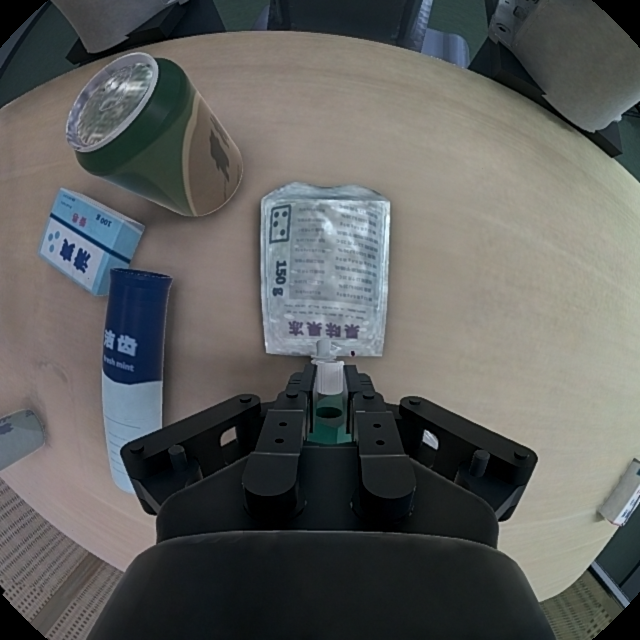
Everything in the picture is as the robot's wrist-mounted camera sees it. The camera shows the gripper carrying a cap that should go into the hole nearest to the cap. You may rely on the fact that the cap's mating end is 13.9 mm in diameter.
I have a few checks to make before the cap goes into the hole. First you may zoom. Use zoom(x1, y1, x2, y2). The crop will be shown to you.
zoom(270, 330, 370, 430)
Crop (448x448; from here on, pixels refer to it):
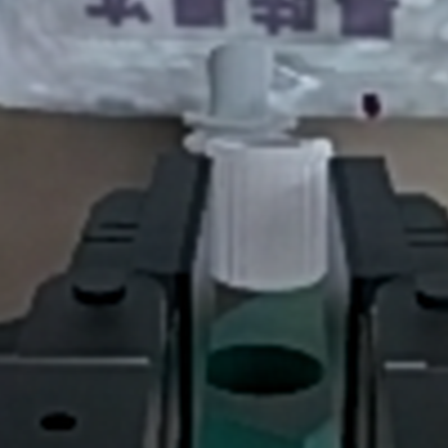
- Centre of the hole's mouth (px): (260, 368)
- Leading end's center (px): (267, 281)
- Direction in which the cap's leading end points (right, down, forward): [-0.01, 1.00, -0.06]
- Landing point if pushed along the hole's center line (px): (263, 380)
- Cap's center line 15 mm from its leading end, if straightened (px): (271, 162)
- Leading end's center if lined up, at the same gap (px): (264, 270)
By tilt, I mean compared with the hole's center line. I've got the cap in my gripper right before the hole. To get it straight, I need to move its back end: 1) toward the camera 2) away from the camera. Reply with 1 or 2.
1
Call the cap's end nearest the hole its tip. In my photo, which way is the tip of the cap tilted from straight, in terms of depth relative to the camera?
Toward the camera
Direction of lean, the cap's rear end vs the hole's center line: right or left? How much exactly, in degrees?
Left, 1°
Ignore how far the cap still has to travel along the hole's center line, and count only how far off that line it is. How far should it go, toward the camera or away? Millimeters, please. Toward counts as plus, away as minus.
-3.5 mm
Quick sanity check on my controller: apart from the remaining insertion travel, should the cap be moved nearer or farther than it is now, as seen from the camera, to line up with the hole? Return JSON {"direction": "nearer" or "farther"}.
{"direction": "farther"}
